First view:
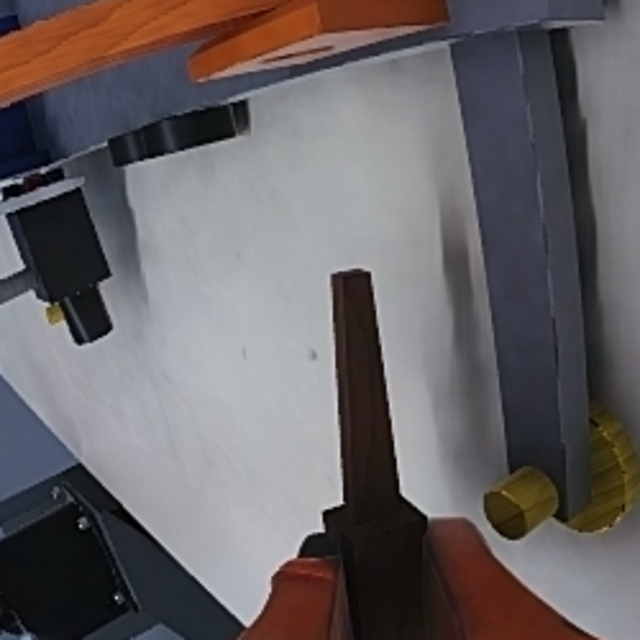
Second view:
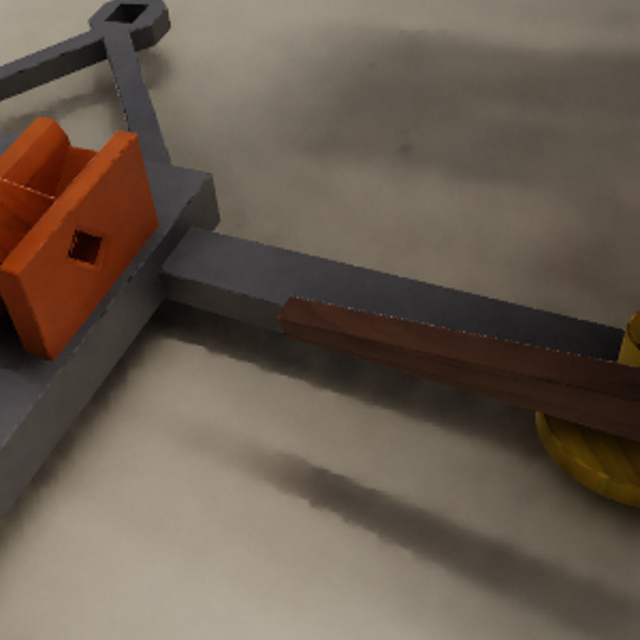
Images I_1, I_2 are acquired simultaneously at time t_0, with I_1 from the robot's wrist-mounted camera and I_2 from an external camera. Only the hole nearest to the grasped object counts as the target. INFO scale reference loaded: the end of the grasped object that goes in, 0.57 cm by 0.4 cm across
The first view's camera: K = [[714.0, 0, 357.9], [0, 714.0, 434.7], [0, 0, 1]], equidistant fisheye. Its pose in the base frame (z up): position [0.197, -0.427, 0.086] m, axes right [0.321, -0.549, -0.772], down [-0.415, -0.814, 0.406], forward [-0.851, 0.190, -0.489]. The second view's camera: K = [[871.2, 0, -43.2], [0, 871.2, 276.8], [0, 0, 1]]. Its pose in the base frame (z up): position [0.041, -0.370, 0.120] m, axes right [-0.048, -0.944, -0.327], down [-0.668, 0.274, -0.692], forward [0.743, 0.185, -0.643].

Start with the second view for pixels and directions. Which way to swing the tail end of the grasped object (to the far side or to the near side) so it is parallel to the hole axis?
Far side

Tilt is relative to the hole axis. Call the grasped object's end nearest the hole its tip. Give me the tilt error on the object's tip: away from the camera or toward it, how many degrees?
Away from the camera, 7°

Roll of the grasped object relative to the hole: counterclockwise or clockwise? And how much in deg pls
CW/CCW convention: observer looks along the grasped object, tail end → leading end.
26 degrees clockwise

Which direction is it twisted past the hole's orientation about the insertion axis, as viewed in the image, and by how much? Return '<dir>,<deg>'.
clockwise,26

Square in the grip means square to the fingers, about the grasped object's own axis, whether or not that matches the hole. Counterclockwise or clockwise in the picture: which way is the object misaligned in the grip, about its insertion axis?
clockwise

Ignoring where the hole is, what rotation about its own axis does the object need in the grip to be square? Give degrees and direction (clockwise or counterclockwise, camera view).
24° counterclockwise

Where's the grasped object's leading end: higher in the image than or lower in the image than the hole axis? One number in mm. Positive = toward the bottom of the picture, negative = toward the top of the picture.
1.6

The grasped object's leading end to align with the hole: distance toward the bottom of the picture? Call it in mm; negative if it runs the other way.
-1.6
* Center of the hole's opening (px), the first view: (296, 53)
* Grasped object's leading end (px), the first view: (350, 272)
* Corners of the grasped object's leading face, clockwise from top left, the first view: (329, 273), (359, 267), (372, 271), (340, 277)
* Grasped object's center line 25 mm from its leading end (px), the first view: (365, 430)
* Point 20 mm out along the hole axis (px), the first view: (328, 193)
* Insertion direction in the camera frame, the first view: [-0.21, -0.88, -0.44]
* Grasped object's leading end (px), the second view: (287, 316)
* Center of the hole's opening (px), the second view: (87, 247)
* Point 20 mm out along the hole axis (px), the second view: (206, 281)
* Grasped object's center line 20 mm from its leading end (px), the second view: (449, 357)
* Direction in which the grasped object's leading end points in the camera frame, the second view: [-0.67, -0.20, 0.71]
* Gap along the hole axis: 32.0 mm
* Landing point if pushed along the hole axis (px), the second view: (86, 258)
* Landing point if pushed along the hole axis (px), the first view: (301, 53)
